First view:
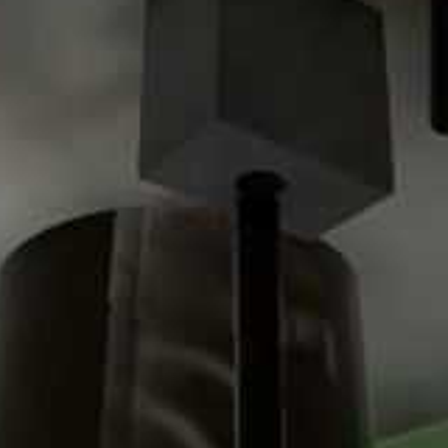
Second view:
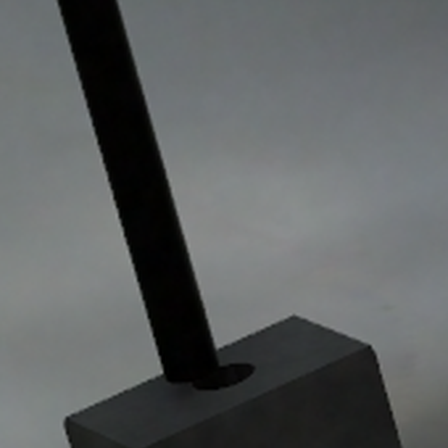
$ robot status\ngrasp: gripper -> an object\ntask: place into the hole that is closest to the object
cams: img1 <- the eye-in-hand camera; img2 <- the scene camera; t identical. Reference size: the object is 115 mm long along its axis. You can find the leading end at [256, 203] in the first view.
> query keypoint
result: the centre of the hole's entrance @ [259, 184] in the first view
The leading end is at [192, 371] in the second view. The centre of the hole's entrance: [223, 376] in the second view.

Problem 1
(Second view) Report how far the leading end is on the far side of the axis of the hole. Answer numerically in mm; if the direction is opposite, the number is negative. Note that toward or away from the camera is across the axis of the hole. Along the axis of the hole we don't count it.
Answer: 2
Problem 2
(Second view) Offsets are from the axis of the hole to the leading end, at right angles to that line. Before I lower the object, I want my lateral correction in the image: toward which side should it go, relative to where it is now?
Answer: The right.
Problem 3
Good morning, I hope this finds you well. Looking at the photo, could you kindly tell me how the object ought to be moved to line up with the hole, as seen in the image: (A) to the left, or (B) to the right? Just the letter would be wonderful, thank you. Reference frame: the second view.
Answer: B
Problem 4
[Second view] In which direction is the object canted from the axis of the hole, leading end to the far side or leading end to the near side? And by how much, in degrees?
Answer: far side, 1°
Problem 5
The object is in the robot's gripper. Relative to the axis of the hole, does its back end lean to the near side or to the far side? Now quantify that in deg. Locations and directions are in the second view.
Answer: near side, 1°
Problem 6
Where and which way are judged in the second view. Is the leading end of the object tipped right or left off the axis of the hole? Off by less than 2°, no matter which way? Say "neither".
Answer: neither
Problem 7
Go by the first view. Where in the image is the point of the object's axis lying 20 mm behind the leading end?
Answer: [259, 396]
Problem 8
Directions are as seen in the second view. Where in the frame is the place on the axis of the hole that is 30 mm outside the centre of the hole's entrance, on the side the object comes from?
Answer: [114, 2]
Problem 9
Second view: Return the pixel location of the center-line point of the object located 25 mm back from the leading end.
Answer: [105, 62]
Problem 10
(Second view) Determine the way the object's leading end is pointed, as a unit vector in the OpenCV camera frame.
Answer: [0.25, 0.89, 0.38]
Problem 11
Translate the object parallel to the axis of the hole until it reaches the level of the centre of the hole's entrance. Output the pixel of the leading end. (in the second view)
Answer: [194, 377]
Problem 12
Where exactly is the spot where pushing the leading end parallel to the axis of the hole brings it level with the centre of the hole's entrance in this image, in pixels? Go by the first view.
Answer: [256, 198]
